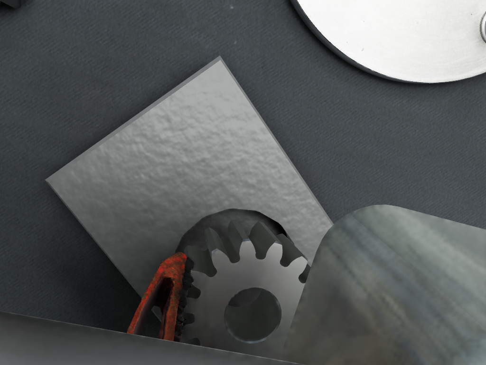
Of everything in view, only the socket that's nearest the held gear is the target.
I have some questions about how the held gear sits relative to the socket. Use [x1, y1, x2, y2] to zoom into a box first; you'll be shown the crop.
[90, 105, 350, 365]
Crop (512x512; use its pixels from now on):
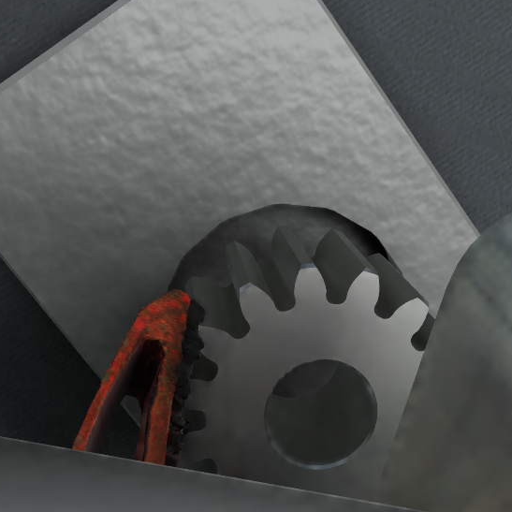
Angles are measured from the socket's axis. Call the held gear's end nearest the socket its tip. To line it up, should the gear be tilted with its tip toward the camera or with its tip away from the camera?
Tilt it 1.9° with its tip toward the camera.
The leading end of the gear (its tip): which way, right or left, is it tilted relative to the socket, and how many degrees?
Left, 2.5°
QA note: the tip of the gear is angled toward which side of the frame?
Left
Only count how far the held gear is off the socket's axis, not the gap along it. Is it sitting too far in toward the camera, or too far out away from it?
Too far in toward the camera
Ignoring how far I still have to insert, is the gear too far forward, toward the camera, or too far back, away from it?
It's too far forward.
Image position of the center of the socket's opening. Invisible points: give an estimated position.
(287, 327)
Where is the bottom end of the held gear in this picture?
(294, 352)
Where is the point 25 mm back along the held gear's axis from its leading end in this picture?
(320, 414)
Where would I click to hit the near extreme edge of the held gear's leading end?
(258, 230)
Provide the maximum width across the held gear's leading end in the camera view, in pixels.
261 px
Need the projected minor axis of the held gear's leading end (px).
244 px
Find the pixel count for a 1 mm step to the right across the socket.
5.5
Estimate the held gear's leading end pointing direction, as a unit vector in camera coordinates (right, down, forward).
[-0.15, -0.14, 0.98]
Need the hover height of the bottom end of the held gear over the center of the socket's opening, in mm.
19.1 mm
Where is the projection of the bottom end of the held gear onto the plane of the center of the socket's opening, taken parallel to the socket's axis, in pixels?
(282, 312)
